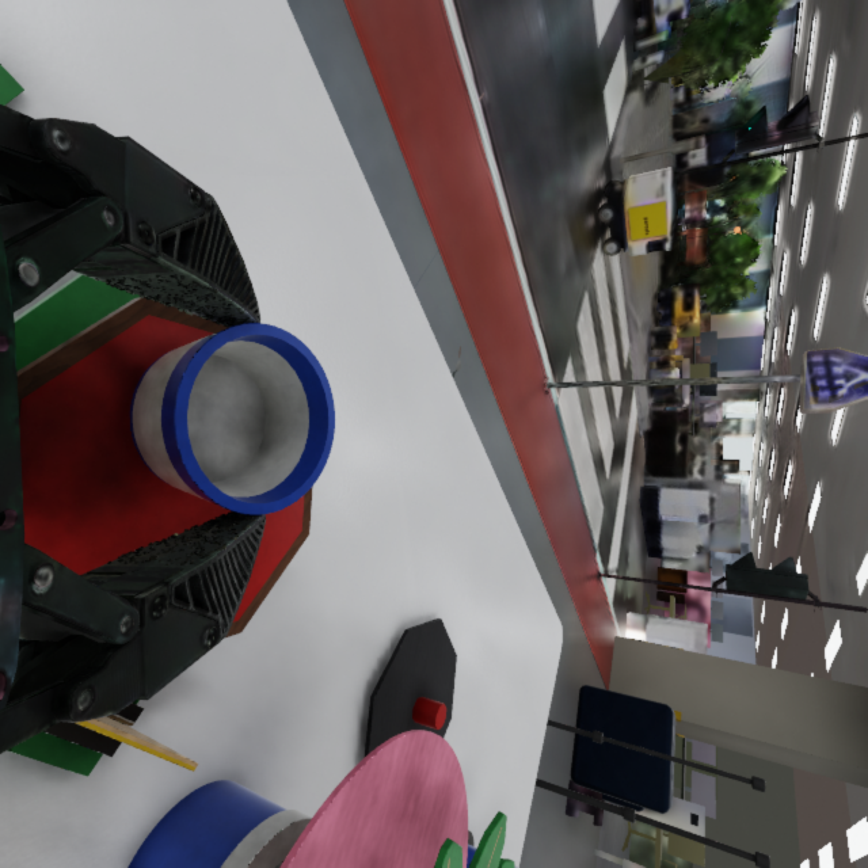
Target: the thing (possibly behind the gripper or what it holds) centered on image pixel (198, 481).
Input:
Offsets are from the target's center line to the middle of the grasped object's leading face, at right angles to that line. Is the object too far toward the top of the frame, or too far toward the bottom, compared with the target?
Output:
Too far toward the top
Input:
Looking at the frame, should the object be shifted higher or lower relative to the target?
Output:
Lower
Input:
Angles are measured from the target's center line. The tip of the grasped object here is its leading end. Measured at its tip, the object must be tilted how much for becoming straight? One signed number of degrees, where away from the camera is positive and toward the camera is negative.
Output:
-4°
